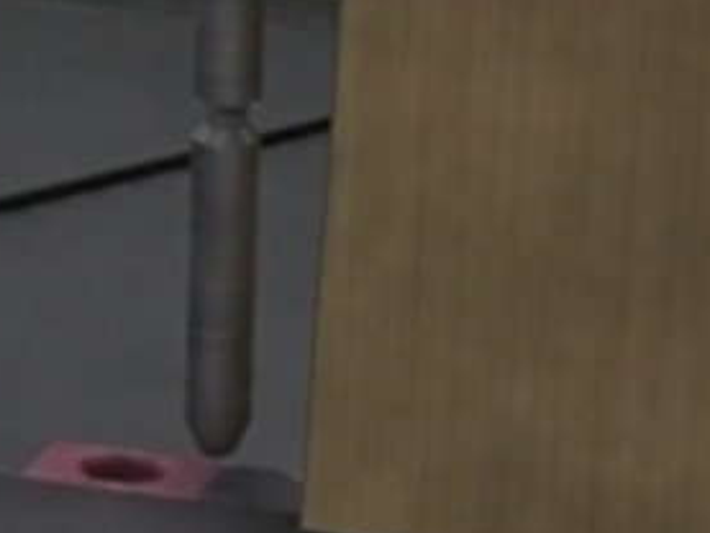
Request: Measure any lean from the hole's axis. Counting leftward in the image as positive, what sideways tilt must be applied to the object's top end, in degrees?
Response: -2.2°

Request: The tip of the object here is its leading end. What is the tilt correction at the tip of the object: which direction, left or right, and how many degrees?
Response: Left, 2.2°

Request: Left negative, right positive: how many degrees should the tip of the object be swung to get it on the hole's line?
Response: -2.2°

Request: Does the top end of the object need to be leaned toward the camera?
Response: No

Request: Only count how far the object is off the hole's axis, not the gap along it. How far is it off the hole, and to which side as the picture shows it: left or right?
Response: 8 mm to the right

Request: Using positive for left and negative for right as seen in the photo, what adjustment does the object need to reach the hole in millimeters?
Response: +8 mm
